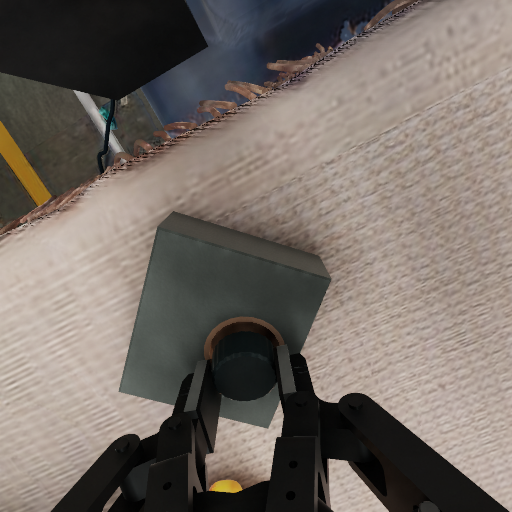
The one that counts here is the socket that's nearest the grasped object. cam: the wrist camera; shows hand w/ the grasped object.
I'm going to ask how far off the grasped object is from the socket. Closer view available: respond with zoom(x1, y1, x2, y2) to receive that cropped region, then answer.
zoom(160, 280, 290, 410)
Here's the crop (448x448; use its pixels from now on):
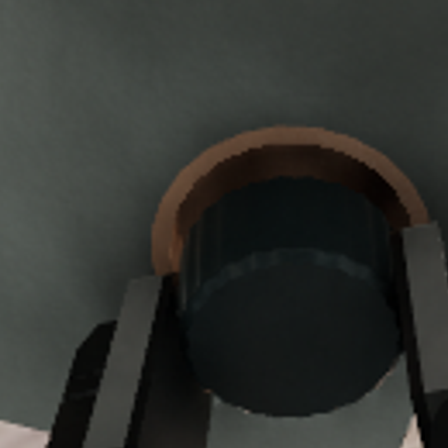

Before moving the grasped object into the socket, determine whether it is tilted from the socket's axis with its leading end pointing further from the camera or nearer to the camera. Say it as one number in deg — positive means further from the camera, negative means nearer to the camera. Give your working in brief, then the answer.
If it were straight, the grasped object would be seen about 35° from end-on
It's seen about 43° from end-on
Its tail end leans 43 - 35 = 8° further from the camera, so its leading end points nearer to the camera
=> -8

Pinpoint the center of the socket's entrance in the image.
(292, 251)

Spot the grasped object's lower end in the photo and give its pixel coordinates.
(290, 262)

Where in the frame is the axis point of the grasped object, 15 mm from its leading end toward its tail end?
(293, 342)

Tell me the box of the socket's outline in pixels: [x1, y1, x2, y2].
[170, 143, 414, 352]

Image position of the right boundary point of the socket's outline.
(414, 255)

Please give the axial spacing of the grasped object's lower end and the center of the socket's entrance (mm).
3.3 mm

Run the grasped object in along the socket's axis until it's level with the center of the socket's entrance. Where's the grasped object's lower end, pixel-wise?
(291, 249)

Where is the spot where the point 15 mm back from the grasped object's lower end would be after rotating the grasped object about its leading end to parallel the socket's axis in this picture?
(288, 330)

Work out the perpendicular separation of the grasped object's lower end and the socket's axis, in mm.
0.4 mm
